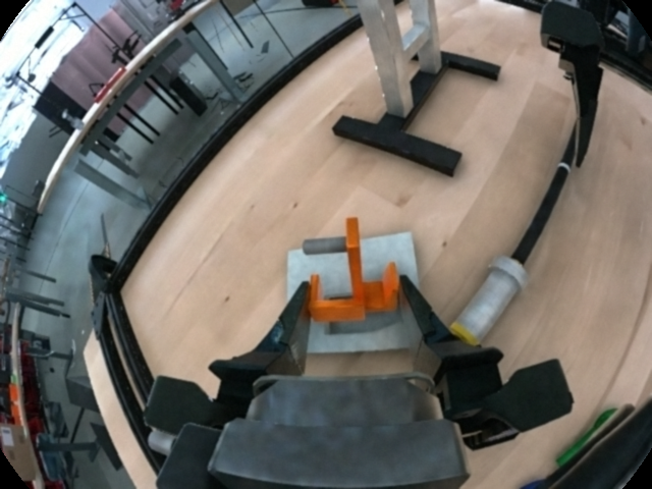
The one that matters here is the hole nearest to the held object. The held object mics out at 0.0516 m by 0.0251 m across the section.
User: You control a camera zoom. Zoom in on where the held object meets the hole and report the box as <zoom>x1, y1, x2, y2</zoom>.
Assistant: <zoom>280, 190, 470, 380</zoom>
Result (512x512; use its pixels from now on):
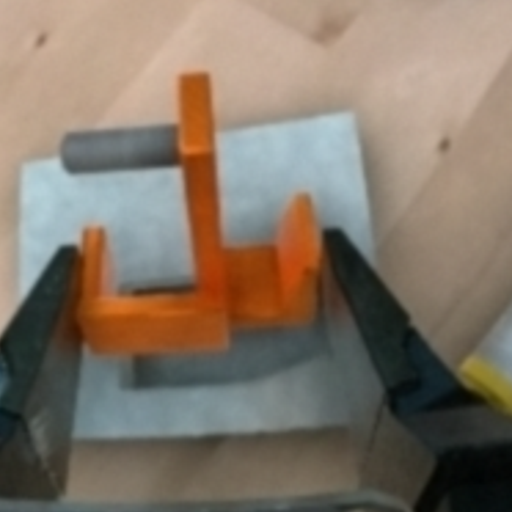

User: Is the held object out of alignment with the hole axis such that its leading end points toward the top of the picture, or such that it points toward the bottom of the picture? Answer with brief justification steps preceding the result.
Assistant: Leading end at (201, 304)
50 mm back along its center line: (184, 162)
If it were straight, that would be at (132, 262)
The difference has a component of 101.7 px toward the top of the picture
At about 5.45 px/mm, that's 101.7 / 5.45 = 18.7 mm
Its back end leans asin(18.7 / 50) = 22° that way, so its leading end points toward the bottom of the picture
So: down

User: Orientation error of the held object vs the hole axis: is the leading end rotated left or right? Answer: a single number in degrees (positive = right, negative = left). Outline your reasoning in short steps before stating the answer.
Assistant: Leading end at (201, 304)
50 mm back along its center line: (184, 162)
If it were straight, that would be at (132, 262)
The difference has a component of 47.1 px right
At about 5.48 px/mm, that's 47.1 / 5.48 = 8.6 mm
Its back end leans asin(8.6 / 50) = 10° that way, so its leading end points left
So: -10

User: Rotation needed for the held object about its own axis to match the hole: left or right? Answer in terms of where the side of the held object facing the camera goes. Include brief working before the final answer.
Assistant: Across its leading end, its midline runs from (93, 310) to (310, 296)
Matched to the hole, that would run from (93, 306) to (310, 299)
So it's rolled about 2° right
So: left

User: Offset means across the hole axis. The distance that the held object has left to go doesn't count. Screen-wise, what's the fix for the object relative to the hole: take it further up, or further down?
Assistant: Take it further down on the screen.
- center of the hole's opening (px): (223, 327)
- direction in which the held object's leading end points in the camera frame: [0.14, 0.69, 0.71]

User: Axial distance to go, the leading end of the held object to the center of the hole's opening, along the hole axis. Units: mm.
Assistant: Can't tell exactly when looking along the axis: about 1 to 20 mm. A side view would settle it.
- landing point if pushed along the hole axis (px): (211, 310)
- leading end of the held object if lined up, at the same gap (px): (214, 322)
